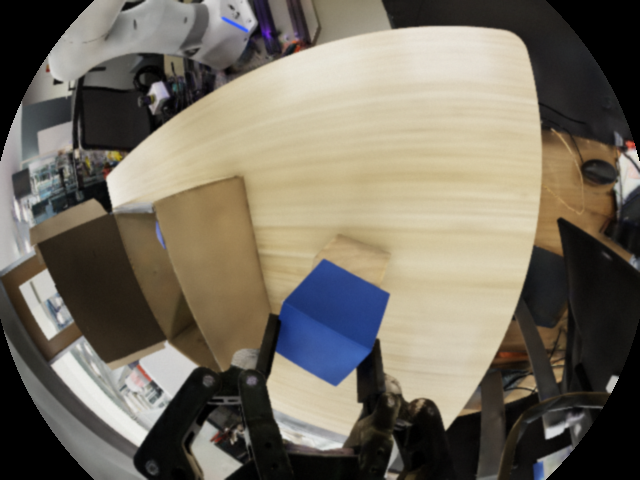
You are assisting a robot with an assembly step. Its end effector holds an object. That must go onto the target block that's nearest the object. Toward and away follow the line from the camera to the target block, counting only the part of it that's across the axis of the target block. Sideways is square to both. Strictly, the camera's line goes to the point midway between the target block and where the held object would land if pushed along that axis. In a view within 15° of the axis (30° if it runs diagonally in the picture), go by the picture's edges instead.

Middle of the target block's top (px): [337, 297]
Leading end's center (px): [343, 300]
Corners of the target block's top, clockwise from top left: [313, 257], [381, 285], [359, 332], [303, 306]
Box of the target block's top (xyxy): [303, 257, 381, 332]
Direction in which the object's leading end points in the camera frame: [0.42, -0.38, 0.83]
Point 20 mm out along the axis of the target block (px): [327, 314]
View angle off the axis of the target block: 43°
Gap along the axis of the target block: 4.5 mm
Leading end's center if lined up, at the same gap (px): [335, 301]
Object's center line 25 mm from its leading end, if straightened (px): [330, 323]
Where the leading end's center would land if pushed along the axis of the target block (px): [345, 297]
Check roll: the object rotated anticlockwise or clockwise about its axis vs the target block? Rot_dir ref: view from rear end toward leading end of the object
Clockwise
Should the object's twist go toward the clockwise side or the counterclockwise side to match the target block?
counterclockwise
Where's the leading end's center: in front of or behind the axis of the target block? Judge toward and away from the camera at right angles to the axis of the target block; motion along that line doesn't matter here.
In front
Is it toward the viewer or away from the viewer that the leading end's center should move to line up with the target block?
Away
